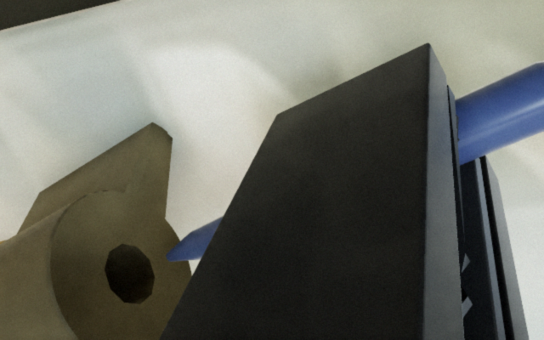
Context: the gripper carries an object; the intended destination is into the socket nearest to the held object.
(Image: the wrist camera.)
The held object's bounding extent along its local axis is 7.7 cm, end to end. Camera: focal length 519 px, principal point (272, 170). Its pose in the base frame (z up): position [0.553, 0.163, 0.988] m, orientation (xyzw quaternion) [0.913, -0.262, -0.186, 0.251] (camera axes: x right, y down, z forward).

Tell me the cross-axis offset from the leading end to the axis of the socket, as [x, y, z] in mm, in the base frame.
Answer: [0.0, 3.0, 5.2]
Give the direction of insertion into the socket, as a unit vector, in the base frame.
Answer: [-1.00, 0.00, 0.00]
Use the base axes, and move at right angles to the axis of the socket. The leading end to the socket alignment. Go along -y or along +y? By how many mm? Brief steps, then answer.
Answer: Move down in the image ≈ -0.1 mm, along [0.00, -0.87, 0.49]
Move farther from the camera ≈ -6.0 mm, along [0.00, -0.49, -0.87]
y: -0.1 × -0.87 + -6.0 × -0.49 = 3.0 mm
=> 3.0 mm +y
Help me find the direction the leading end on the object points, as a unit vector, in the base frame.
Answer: [-1.00, 0.04, 0.07]
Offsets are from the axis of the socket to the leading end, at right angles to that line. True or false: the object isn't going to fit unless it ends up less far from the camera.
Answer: True
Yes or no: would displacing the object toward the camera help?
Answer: Yes
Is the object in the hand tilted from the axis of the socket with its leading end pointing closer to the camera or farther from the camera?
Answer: closer
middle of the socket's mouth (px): (130, 273)
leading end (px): (169, 257)
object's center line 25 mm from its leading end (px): (270, 213)
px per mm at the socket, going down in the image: 5.0
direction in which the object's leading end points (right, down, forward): [-0.83, 0.39, 0.40]
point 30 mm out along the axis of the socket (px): (247, 222)
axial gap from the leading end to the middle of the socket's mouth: 5.5 mm
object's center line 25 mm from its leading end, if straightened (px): (266, 215)
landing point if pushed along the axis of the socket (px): (151, 265)
